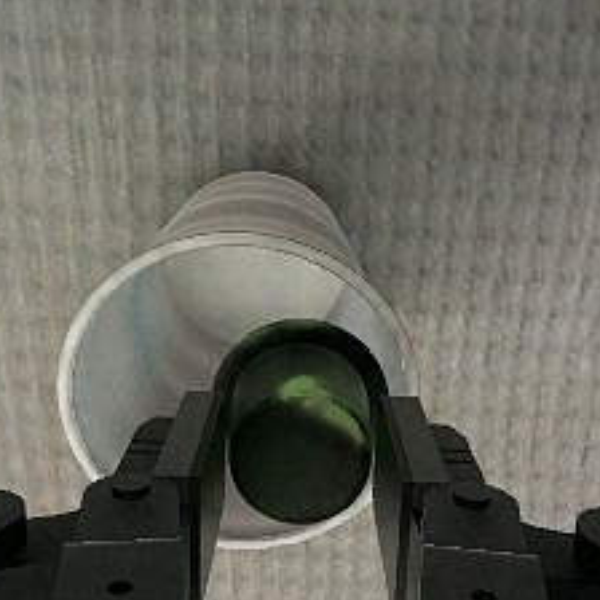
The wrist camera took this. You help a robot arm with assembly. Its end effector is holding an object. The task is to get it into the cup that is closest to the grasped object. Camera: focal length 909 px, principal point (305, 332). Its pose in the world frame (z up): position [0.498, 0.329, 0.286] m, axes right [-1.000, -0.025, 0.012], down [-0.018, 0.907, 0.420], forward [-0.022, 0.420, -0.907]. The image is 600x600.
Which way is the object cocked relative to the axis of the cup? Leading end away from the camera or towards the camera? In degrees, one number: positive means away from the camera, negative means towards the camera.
9.6
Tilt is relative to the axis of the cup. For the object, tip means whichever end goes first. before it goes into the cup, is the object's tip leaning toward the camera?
no
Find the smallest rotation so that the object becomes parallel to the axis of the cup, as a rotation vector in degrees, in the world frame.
[-10, -1, 0]
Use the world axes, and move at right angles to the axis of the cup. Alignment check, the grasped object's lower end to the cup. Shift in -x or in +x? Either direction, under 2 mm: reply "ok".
+x
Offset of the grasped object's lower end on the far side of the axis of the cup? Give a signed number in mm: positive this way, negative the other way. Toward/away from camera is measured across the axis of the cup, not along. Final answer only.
-5.8
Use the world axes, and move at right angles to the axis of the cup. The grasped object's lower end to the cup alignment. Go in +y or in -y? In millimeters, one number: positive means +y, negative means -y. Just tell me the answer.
5.4
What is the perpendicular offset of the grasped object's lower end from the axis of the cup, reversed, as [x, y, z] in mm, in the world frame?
[12.3, 5.4, 0.0]
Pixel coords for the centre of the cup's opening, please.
(238, 405)
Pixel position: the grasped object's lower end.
(300, 403)
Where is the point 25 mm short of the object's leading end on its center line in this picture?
(300, 454)
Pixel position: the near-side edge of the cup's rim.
(244, 246)
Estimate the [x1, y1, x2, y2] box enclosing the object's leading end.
[211, 317, 388, 485]
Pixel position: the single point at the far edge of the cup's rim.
(233, 542)
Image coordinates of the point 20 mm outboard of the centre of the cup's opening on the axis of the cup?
(232, 459)
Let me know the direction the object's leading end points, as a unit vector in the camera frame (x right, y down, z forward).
[-0.01, -0.26, 0.96]
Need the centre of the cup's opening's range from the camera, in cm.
18.6 cm
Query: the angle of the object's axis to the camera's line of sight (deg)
19.7 degrees
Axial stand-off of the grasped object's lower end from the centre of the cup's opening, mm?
8.4 mm
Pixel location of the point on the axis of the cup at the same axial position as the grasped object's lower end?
(236, 426)
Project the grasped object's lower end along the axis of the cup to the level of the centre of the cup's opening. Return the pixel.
(299, 383)
